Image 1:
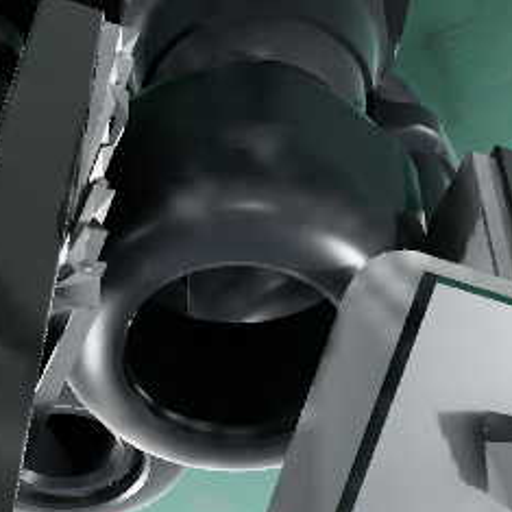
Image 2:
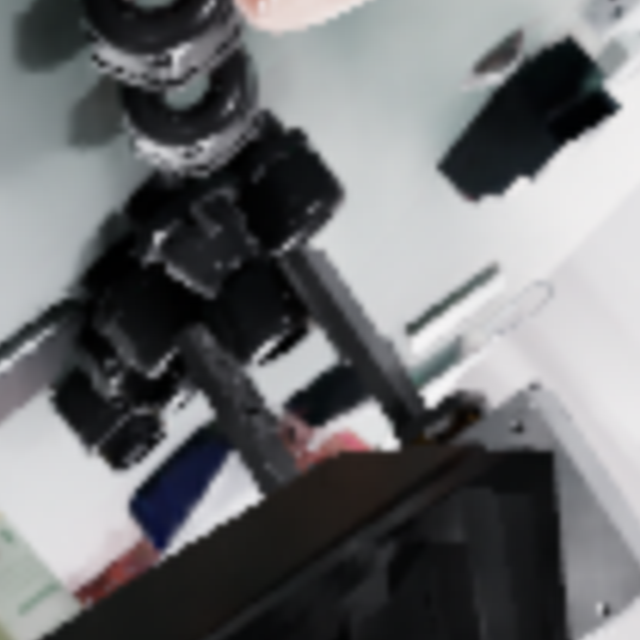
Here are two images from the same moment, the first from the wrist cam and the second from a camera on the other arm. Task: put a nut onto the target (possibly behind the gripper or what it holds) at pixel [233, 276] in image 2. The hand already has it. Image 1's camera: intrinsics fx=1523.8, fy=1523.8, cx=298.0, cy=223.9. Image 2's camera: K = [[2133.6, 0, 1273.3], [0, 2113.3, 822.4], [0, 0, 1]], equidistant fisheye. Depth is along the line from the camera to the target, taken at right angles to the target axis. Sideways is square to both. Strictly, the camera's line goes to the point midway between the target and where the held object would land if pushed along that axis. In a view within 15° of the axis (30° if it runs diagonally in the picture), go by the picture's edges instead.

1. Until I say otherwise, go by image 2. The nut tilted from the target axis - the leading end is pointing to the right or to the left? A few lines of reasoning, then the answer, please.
Leading end at (248, 285)
20 mm back along its center line: (276, 330)
If it were straight, that would be at (281, 327)
The difference has a component of 6.2 px to the left
At about 2.8 px/mm, that's 6.2 / 2.8 = 2.2 mm
Its rear end leans asin(2.2 / 20) = 6° that way, so its leading end points to the right
Final answer: right

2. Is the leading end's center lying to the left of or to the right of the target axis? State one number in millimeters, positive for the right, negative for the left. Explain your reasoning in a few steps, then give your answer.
Leading end at (248, 285), target at (233, 276)
Gap along the axis ≈ 5.2 mm
Pushed straight on, it lands at (239, 275)
Its miss has a component of 5.3 px to the right
Scale that way ≈ 2.81 px/mm
Offset = 5.3 / 2.81 = 1.9 mm
Final answer: 1.9

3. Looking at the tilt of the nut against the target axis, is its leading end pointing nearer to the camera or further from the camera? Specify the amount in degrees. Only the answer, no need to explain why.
6° further

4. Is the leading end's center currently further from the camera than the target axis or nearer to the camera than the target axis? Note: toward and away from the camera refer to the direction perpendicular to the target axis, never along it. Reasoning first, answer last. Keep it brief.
Image 2: leading end at (248, 285), target at (233, 276)
Image 1: leading end at (238, 207), target at (259, 130)
Let g be the gap along the axis, d the offset away from image 2's camera, and s the offset to the right in image 2
s ≈ 1.9 mm
In image 2 it looks 6.4 mm out along the axis: 0.98 g + 0.18 d = 6.4
In image 1 it looks -3.0 mm across the axis (right is positive): -0.61 d + 0.79 s = -3.0
Solving: g = 5.2 mm, d = 7.4 mm
Final answer: further
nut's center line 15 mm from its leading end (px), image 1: (237, 288)
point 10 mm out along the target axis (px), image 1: (262, 190)
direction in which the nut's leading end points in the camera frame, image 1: [-0.03, -0.58, 0.81]
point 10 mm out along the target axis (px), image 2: (249, 296)
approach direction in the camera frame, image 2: [-0.60, -0.73, -0.32]
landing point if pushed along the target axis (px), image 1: (236, 176)

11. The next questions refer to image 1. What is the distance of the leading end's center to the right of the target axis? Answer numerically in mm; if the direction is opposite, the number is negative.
-2.9

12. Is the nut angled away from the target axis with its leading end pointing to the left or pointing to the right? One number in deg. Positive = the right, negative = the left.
1

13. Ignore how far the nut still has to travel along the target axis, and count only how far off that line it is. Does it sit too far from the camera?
Yes.

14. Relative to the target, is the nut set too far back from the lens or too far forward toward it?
Too far back from the lens, 6.9 mm.
